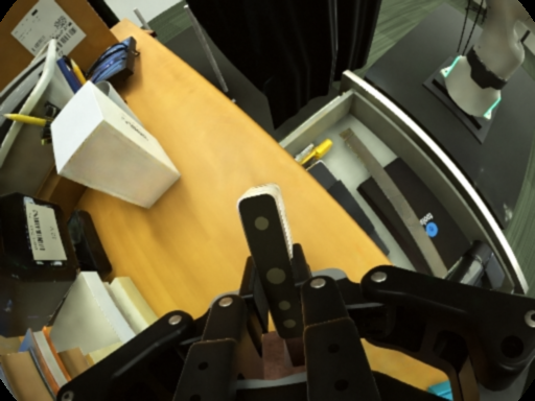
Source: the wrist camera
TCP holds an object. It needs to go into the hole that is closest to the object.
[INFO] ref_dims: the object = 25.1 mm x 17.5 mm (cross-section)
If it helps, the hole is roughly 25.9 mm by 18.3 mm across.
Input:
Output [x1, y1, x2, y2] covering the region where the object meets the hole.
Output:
[150, 131, 420, 401]
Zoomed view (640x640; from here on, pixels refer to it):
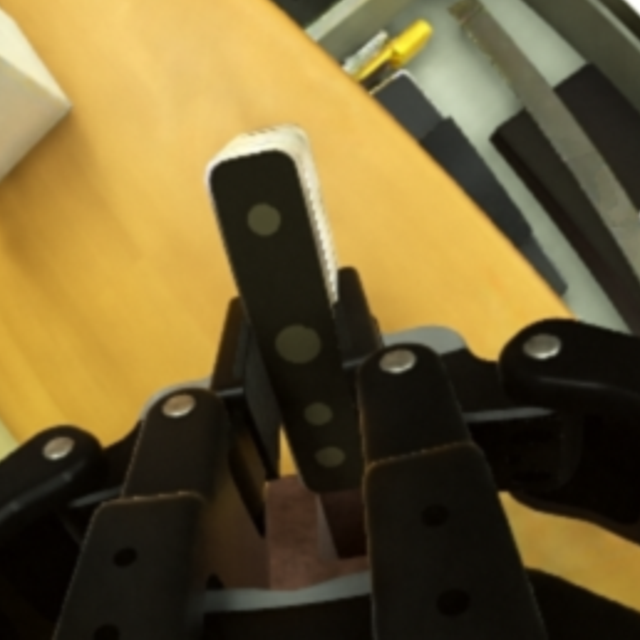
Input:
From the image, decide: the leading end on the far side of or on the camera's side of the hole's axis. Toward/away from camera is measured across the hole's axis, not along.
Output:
far side
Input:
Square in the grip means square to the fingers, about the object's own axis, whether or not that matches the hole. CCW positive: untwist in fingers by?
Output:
+5°
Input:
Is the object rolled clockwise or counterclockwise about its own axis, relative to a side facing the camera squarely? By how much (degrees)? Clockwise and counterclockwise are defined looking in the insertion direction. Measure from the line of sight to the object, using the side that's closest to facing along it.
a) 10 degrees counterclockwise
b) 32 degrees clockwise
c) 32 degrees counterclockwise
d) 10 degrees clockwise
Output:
d
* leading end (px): [341, 458]
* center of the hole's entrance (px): [353, 517]
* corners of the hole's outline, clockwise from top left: [315, 488], [383, 475], [397, 549], [319, 563]
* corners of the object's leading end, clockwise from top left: [314, 430], [368, 422], [373, 489], [309, 497]
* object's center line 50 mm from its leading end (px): [294, 283]
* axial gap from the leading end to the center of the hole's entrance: 14.4 mm
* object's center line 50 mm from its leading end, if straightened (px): [296, 283]
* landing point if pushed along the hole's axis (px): [350, 494]
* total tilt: 1 degree
